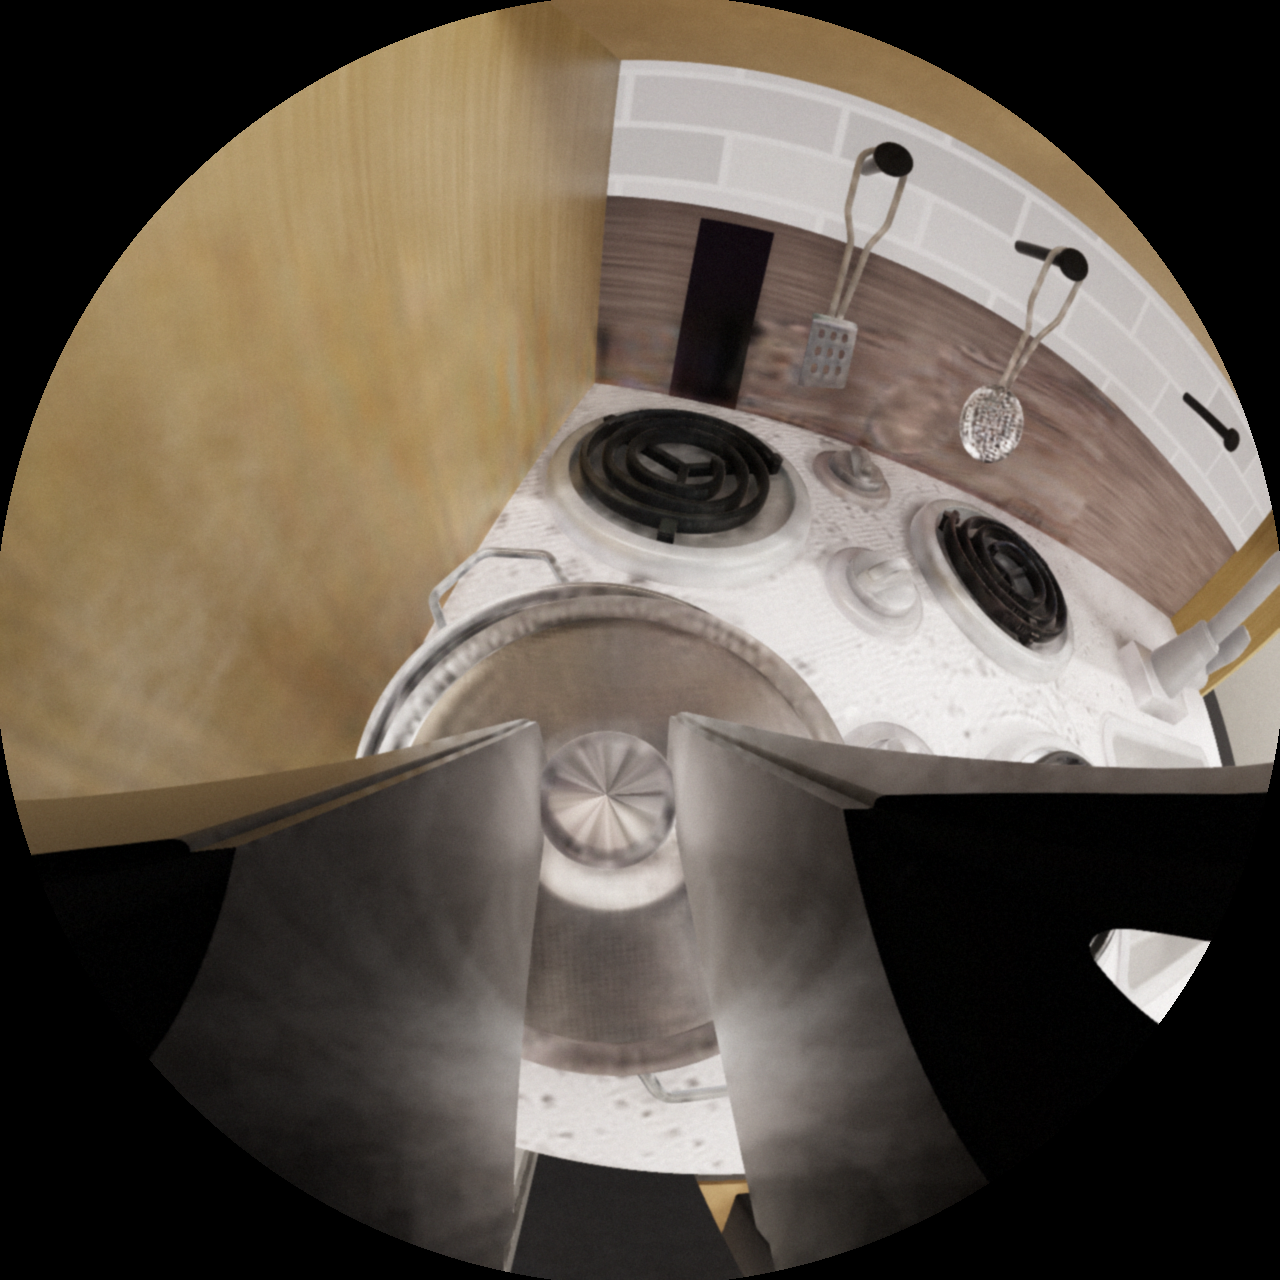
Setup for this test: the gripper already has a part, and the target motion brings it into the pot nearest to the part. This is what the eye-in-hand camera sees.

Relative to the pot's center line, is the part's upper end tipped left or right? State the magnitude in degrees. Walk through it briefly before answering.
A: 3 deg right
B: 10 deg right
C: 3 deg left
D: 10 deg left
Bottom at (610, 815)
10 mm back along its center line: (608, 805)
If it were straight, that would be at (612, 804)
The difference has a component of 4.0 px left
At about 6.58 px/mm, that's 4.0 / 6.58 = 0.6 mm
Its upper end leans asin(0.6 / 10) = 3° that way, so its bottom points right
So: C
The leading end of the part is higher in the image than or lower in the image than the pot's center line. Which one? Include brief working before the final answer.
Bottom at (610, 815), pot at (589, 783)
Gap along the axis ≈ 7.0 mm
Pushed straight in, it lands at (609, 822)
Its miss has a component of 38.6 px toward the bottom of the picture
Scale that way ≈ 5.03 px/mm
Offset = 38.6 / 5.03 = 7.7 mm
So: lower
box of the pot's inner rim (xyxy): [357, 586, 823, 1033]
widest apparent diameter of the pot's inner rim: 468 px
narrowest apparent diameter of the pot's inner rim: 443 px
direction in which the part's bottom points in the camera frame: [-0.03, 0.53, 0.84]
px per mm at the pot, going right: 5.2
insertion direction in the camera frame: [-0.09, 0.55, 0.83]
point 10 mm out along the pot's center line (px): (588, 768)
